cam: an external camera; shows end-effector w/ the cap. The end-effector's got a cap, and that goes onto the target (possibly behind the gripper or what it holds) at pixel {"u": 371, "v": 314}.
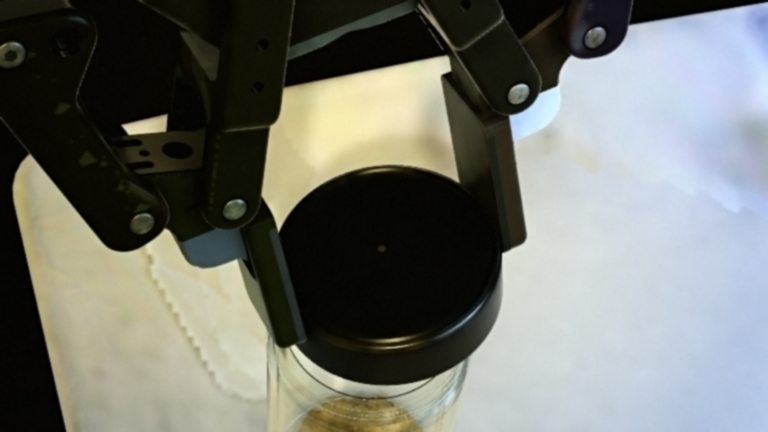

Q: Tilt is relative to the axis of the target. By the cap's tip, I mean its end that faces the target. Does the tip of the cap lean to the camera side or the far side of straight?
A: It leans to the camera side, by 6.9°.
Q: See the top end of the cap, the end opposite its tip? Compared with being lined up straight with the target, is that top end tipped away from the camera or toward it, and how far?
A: Away from the camera, 6.9 degrees.
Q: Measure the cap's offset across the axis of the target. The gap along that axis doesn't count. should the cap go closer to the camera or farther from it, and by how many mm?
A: closer to the camera, 4.0 mm
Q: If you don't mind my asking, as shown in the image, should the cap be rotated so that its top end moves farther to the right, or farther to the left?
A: Its top end should move 6.3° farther to the right.
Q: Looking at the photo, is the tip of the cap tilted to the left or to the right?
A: To the right.
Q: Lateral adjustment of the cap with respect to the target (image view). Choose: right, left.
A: Left
